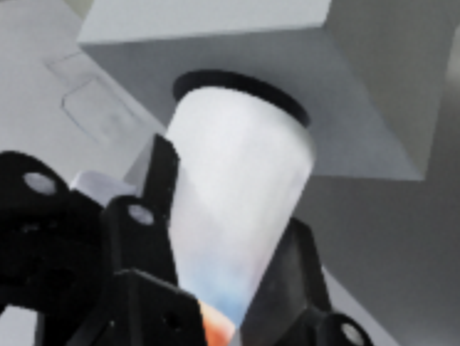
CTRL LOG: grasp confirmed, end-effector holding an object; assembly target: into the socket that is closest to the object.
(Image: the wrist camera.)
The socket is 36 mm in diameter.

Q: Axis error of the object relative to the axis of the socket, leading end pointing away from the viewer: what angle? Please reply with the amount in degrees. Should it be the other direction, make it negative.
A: 1.0

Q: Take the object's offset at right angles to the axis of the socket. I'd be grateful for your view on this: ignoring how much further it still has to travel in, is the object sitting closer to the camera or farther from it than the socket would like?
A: closer

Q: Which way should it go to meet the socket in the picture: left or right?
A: Left

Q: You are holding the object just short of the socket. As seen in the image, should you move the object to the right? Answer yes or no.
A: No
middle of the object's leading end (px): [248, 129]
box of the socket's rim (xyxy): [172, 69, 311, 145]
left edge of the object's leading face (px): [182, 101]
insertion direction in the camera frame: [0.31, -0.87, 0.39]
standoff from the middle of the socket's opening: 5.9 mm
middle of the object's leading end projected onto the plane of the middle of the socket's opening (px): [255, 108]
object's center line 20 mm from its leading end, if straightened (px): [224, 204]
